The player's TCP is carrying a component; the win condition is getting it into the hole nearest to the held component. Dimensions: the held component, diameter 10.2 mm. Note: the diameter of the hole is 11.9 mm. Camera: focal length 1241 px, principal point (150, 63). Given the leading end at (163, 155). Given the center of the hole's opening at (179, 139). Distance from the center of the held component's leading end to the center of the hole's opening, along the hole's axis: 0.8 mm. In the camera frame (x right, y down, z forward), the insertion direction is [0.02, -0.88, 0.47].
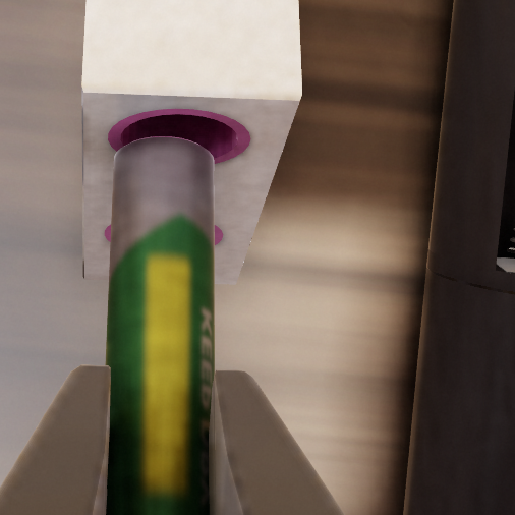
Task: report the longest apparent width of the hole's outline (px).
118

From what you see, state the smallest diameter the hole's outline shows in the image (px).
48

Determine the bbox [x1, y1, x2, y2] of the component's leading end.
[114, 132, 213, 176]

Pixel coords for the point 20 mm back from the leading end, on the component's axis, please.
(160, 346)

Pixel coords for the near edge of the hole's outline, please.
(179, 114)

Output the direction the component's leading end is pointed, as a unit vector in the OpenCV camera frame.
[0.02, -0.87, 0.50]

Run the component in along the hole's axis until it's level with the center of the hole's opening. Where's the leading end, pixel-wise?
(164, 148)

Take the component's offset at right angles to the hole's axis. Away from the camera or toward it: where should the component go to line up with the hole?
Toward it

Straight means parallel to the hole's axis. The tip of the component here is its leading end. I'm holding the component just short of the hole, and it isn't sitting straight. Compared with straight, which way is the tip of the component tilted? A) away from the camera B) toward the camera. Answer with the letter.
A

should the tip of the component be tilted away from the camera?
no
